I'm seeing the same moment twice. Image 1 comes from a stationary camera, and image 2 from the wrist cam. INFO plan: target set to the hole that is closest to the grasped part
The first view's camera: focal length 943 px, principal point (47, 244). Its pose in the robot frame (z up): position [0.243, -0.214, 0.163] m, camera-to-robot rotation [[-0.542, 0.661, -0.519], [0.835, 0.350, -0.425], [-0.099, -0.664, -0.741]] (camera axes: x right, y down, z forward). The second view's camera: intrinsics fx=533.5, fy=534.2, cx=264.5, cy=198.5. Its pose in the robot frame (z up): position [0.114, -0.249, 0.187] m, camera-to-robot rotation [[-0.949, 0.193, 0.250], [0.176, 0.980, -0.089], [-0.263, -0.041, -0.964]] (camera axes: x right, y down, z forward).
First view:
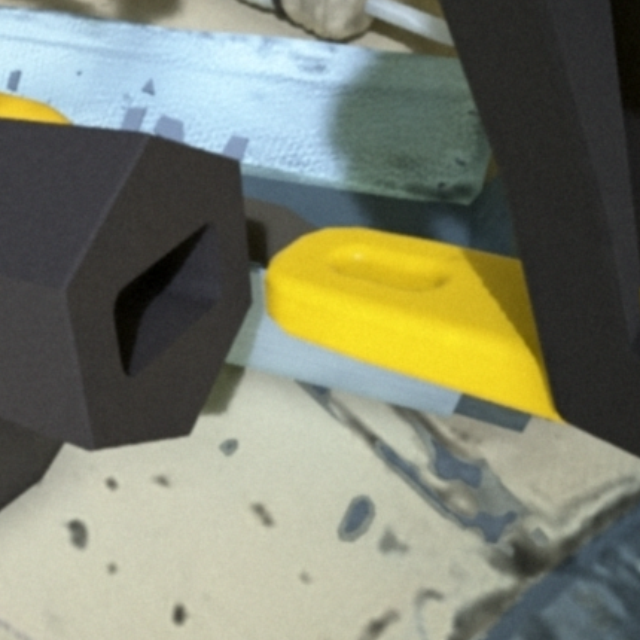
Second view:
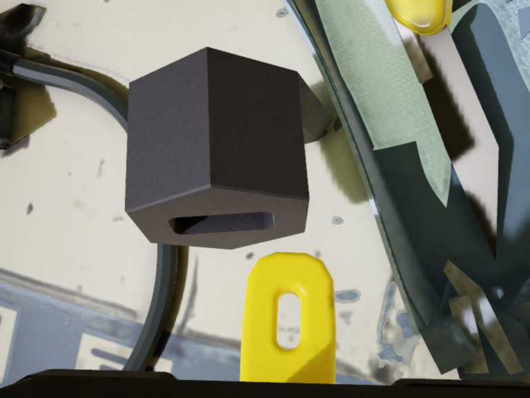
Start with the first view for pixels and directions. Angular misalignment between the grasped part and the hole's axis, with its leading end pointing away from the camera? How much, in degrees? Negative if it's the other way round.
5

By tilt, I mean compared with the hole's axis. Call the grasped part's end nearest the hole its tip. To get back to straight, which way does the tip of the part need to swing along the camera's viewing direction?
Toward the camera

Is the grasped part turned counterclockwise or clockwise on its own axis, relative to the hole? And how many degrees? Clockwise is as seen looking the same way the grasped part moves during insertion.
0°

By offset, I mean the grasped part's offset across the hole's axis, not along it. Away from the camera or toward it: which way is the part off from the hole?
away

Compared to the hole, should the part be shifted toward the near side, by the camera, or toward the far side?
Toward the near side, 16.5 mm.

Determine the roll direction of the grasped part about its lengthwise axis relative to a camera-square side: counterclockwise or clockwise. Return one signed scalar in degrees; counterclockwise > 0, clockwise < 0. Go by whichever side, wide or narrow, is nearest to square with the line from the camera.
33

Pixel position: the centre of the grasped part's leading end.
(285, 269)

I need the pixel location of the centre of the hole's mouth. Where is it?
(172, 297)

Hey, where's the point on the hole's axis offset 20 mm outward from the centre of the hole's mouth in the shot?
(291, 325)

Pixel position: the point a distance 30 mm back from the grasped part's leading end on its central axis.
(470, 318)

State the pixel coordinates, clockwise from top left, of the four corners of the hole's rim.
(110, 297), (215, 215), (224, 297), (124, 385)

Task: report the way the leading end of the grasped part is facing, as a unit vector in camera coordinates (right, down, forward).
[-0.68, -0.21, 0.71]

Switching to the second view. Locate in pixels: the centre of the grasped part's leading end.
(291, 255)

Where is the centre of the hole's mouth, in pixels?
(222, 223)

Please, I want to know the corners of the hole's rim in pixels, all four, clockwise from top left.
(165, 218), (273, 211), (274, 228), (176, 235)

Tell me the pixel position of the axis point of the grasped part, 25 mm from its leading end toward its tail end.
(288, 350)

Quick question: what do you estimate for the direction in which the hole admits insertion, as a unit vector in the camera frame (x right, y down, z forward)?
[-0.06, -0.93, 0.36]

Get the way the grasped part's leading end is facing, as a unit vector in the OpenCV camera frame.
[0.05, -0.93, 0.36]

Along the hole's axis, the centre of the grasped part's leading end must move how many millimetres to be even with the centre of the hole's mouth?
9.5 mm

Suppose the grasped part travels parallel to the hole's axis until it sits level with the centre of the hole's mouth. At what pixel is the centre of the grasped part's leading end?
(288, 222)

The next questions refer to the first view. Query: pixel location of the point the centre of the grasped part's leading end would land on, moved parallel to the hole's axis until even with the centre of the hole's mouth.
(233, 259)
